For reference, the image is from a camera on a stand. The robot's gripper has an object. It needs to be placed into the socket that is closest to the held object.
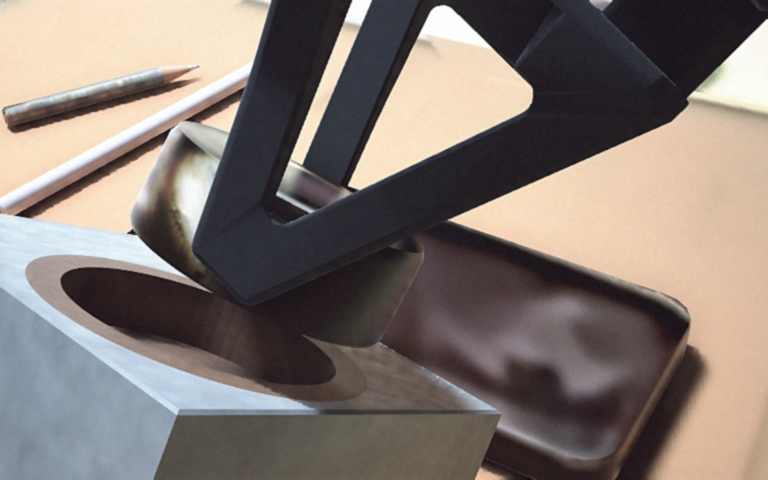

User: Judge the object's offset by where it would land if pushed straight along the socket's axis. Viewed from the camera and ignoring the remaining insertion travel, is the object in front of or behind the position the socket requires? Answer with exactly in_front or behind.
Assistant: behind

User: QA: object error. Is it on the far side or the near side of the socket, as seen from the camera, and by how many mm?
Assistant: Far side, 4 mm

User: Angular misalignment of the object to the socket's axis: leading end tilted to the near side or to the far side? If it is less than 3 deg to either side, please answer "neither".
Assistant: neither
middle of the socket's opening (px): (201, 322)
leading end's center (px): (256, 276)
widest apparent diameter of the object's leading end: 281 px
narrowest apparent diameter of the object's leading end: 64 px
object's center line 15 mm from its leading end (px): (291, 208)
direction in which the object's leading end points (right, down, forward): [-0.47, 0.87, 0.15]
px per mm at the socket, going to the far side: 1.3
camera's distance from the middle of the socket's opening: 22.5 cm
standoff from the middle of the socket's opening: 11 mm
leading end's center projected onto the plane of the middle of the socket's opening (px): (236, 330)
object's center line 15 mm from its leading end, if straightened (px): (283, 204)
